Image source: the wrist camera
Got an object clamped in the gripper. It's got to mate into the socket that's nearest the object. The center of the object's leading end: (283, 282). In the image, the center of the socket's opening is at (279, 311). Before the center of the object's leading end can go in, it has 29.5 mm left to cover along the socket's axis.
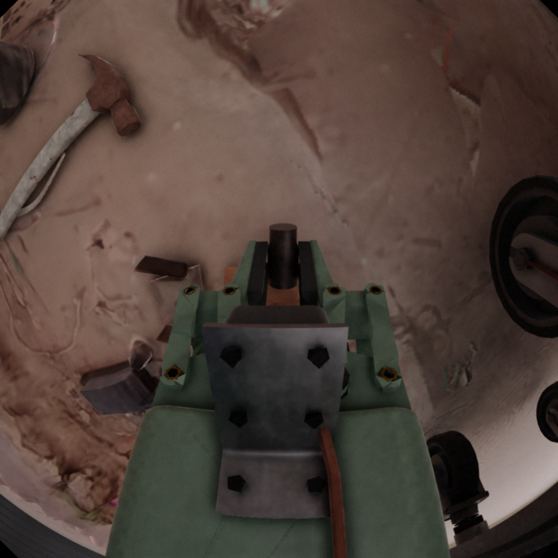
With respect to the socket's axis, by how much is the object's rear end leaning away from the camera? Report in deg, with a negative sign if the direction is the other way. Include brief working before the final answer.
If it were straight, the object would be seen about 52° from end-on
It's seen about 62° from end-on
Its rear end leans 62 - 52 = 10° away from the camera, so its leading end points toward the camera
Answer: 10
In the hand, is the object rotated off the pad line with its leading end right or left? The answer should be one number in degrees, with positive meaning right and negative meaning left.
-1
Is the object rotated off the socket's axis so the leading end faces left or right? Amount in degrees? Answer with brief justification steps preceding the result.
Leading end at (283, 282)
30 mm back along its center line: (283, 239)
If it were straight, that would be at (283, 242)
The difference has a component of 0.9 px left
At about 1.64 px/mm, that's 0.9 / 1.64 = 0.5 mm
Its rear end leans asin(0.5 / 30) = 1° that way, so its leading end points right
Answer: right, 1°
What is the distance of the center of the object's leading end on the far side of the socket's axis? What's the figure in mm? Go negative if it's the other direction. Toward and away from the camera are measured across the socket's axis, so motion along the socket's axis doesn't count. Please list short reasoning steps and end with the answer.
Leading end at (283, 282), socket at (279, 311)
Gap along the axis ≈ 29.5 mm
Pushed straight in, it lands at (282, 313)
Its miss has a component of 1.7 px toward the camera
Scale that way ≈ 0.95 px/mm
Offset = 1.7 / 0.95 = 1.8 mm
Answer: -1.8
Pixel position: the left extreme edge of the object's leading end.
(268, 282)
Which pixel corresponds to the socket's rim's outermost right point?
(293, 312)
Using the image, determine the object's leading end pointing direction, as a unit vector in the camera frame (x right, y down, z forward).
[0.01, 0.89, 0.45]
